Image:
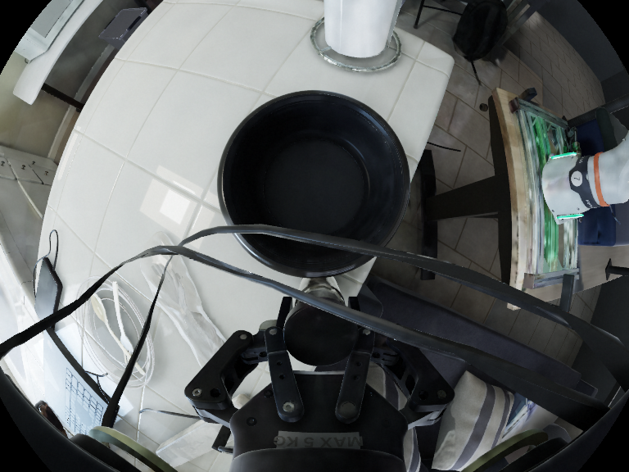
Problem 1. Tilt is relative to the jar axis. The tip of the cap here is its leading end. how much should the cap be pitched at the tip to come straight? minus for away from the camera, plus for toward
-8°

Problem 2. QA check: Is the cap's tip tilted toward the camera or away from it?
The tip is tilted 8° toward the camera.

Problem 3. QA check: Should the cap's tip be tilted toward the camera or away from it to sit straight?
The tip should be tilted 8° away from the camera.
